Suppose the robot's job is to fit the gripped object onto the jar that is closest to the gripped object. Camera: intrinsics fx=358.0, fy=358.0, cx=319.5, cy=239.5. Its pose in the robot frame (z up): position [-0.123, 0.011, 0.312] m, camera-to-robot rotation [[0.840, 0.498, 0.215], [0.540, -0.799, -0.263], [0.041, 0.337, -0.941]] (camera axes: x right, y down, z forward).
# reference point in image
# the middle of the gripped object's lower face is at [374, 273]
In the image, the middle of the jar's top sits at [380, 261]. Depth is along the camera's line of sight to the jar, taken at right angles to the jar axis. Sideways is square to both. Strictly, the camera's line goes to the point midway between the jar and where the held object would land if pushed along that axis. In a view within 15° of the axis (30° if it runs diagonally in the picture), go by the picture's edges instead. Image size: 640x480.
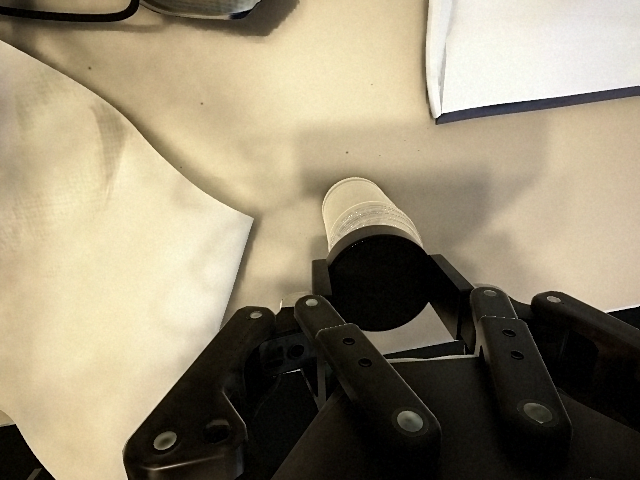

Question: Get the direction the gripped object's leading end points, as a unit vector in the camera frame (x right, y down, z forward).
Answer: [-0.05, -0.38, 0.92]

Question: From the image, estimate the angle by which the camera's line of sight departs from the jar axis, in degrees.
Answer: 26

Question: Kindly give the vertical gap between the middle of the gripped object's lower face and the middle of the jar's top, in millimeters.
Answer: 4

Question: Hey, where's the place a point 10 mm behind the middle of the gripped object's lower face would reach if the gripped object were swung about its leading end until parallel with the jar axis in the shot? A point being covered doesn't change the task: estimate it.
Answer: [378, 282]

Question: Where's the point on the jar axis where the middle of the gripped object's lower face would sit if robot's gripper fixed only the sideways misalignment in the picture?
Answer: [382, 264]

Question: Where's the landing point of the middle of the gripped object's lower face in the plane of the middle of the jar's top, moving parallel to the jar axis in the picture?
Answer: [373, 269]

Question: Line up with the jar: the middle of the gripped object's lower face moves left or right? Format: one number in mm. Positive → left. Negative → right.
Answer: -5

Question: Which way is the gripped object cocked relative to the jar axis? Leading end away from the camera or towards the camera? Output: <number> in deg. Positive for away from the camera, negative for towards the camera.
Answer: -3

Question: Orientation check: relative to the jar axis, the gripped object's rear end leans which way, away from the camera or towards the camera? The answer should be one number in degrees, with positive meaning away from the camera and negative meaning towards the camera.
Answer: 3

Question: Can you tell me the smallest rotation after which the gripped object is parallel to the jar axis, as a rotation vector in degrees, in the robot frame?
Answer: [-2, -2, 0]

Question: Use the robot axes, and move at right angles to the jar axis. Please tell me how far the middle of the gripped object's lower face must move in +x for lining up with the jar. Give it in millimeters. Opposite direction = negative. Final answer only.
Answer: 1

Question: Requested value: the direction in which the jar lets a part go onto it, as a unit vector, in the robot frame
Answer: [0.00, 0.00, -1.00]

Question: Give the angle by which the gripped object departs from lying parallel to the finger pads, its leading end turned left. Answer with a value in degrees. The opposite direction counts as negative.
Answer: 0
